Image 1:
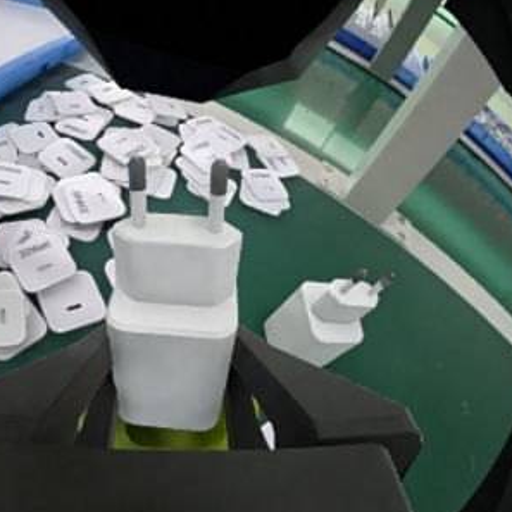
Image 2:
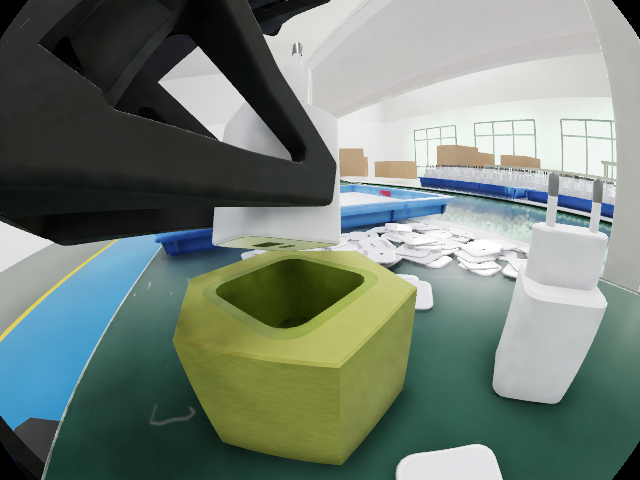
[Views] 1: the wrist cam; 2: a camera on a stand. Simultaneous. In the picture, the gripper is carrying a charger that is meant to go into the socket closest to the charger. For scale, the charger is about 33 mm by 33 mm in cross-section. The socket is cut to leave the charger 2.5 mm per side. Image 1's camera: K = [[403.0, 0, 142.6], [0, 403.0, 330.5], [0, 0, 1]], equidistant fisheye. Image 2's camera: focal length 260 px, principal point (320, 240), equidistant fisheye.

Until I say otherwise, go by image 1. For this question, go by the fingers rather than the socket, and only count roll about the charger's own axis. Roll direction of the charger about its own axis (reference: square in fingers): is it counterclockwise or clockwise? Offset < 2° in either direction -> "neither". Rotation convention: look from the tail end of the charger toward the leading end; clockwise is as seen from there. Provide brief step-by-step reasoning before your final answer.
Across its leading end, its midline runs from (124, 383) to (219, 392)
Square in the fingers, that would run from (123, 387) to (219, 388)
So it's rolled about 6° clockwise
So: clockwise
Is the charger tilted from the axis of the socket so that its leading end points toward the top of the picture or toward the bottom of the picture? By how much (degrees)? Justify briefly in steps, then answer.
Leading end at (171, 388)
50 mm back along its center line: (175, 269)
If it were straight, that would be at (226, 326)
The difference has a component of 60.7 px toward the top of the picture
At about 3.57 px/mm, that's 60.7 / 3.57 = 17.0 mm
Its tail end leans asin(17.0 / 50) = 20° that way, so its leading end points toward the bottom of the picture
So: down, 20°
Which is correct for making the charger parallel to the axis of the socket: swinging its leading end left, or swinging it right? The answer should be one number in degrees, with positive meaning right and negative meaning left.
-12
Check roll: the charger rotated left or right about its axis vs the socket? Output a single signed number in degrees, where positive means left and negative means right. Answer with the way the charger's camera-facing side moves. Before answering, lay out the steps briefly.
Across its leading end, its midline runs from (124, 383) to (219, 392)
Matched to the socket, that would run from (123, 389) to (218, 386)
So it's rolled about 9° left
So: 9
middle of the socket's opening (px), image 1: (176, 397)
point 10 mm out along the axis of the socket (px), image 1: (184, 390)
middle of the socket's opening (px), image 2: (288, 284)
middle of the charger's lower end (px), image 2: (273, 245)
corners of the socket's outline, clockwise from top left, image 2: (207, 289), (290, 256), (372, 276), (285, 335)
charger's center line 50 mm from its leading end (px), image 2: (280, 109)
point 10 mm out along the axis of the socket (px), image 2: (285, 254)
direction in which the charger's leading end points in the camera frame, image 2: [0.00, 0.99, -0.13]
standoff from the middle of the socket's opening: 11.9 mm
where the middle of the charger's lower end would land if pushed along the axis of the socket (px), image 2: (277, 280)
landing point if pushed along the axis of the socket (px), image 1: (163, 397)
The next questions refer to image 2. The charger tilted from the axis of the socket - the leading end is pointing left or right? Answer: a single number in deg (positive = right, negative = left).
-7
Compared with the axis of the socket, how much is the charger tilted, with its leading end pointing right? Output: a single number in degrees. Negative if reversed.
-7
